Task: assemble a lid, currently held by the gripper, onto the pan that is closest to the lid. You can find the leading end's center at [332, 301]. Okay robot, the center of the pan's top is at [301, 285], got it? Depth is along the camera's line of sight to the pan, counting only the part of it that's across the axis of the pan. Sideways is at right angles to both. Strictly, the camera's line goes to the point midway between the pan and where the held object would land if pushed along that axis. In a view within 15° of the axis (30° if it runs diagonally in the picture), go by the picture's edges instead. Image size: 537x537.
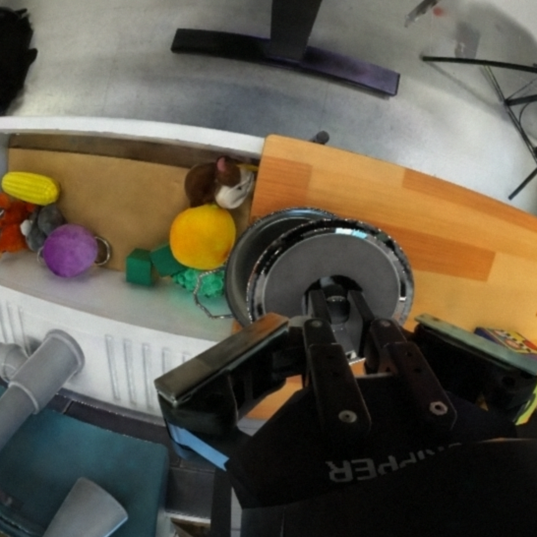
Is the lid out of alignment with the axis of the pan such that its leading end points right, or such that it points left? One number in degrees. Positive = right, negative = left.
6
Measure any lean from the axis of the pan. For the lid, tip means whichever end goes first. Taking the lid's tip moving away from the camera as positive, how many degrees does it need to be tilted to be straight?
2°
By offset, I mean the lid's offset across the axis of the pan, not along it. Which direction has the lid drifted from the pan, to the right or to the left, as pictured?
It has drifted to the right.
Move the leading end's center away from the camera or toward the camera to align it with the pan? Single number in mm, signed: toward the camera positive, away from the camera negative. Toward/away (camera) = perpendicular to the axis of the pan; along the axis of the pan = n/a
8.1
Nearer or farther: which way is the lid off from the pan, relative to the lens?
Farther
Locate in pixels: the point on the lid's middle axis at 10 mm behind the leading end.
[335, 309]
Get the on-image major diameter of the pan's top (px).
153 px
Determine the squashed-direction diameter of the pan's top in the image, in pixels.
142 px
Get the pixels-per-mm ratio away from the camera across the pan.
1.4
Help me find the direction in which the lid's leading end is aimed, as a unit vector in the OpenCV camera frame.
[-0.05, -0.34, 0.94]
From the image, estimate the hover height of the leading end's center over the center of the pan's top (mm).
23.0 mm
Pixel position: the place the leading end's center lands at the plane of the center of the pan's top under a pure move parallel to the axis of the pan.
[325, 287]
